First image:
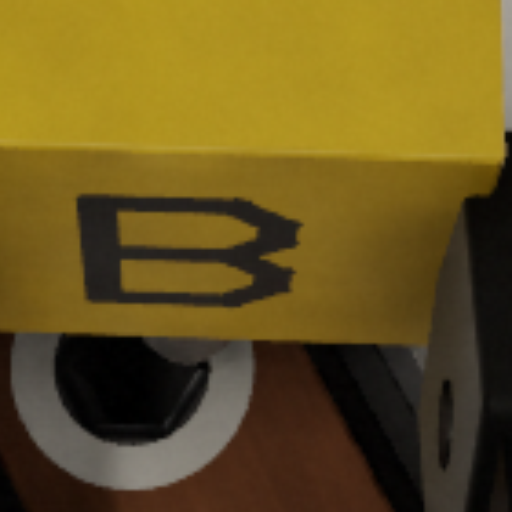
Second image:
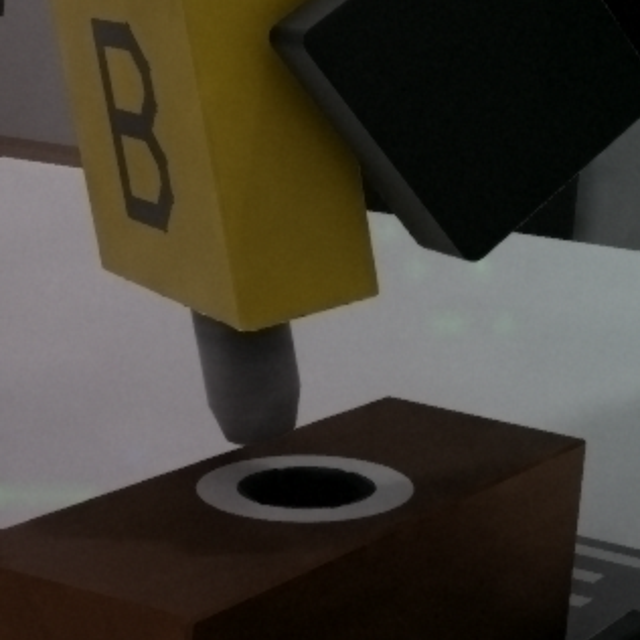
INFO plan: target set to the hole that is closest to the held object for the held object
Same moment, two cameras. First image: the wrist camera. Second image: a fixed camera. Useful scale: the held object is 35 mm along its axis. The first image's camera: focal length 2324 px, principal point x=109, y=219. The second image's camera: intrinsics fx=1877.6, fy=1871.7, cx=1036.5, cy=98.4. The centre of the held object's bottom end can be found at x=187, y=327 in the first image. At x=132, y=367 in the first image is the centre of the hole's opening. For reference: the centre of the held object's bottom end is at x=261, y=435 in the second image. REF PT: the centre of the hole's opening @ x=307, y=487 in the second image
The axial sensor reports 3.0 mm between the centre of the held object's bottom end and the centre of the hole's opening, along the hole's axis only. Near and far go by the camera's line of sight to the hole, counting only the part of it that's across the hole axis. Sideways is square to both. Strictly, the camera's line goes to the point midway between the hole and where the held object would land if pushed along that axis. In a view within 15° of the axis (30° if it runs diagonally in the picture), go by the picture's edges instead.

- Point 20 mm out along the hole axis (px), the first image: x=92, y=327
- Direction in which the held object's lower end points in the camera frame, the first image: [0.02, 0.37, 0.93]
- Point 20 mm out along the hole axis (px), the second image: x=333, y=202
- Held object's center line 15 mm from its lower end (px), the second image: x=224, y=226
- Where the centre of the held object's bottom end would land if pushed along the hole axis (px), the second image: x=258, y=476
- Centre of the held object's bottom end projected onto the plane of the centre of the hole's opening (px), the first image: x=191, y=332

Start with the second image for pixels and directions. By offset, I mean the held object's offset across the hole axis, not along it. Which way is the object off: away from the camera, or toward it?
away

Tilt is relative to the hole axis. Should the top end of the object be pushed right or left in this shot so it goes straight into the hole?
Right.

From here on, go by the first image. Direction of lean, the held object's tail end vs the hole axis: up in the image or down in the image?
Up

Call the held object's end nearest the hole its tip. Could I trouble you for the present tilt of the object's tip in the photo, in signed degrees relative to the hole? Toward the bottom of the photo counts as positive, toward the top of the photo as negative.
+12.6°
